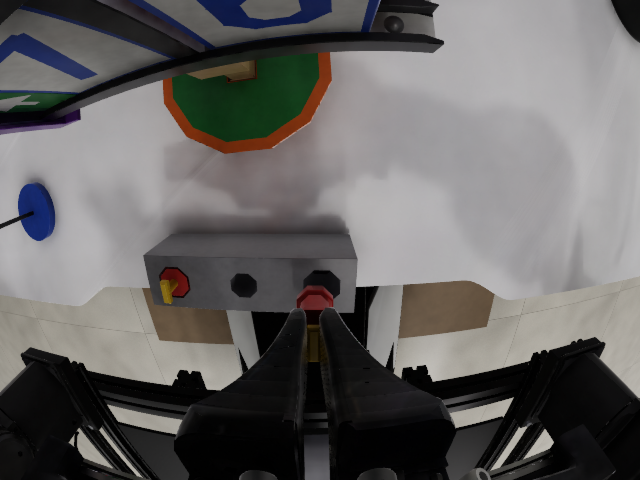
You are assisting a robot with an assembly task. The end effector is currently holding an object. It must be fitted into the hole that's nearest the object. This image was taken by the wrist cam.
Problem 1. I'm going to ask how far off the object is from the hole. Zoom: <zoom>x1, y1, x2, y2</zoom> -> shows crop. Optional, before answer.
<zoom>210, 210, 430, 430</zoom>
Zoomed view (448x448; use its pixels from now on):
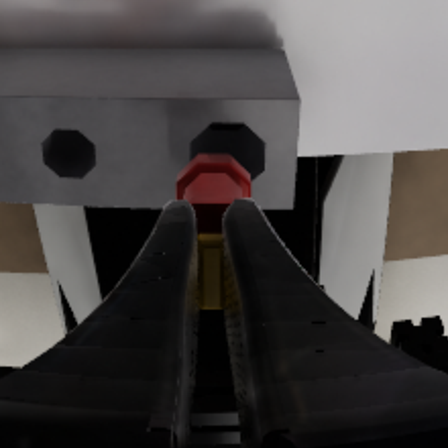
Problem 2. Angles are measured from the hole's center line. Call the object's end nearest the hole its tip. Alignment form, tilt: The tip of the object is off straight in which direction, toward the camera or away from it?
The tip is off straight by 13° away from the camera.
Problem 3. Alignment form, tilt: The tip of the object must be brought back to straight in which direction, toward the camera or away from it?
The tip must be brought back 13° toward the camera.
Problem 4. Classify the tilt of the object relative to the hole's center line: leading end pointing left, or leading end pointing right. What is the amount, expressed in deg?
0 degrees
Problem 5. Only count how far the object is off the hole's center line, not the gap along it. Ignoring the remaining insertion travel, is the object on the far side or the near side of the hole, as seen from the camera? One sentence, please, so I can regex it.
It is on the far side.
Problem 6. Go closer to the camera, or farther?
Closer.
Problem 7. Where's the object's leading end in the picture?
(213, 187)
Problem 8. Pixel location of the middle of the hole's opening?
(227, 157)
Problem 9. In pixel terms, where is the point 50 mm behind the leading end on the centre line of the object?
(211, 267)
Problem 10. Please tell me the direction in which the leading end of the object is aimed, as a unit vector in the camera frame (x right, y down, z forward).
[-0.01, -0.11, 0.99]
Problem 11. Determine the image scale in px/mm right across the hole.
3.5
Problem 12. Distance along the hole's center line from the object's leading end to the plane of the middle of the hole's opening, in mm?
13.9 mm
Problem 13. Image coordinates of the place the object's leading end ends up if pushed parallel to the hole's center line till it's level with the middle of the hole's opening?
(214, 162)
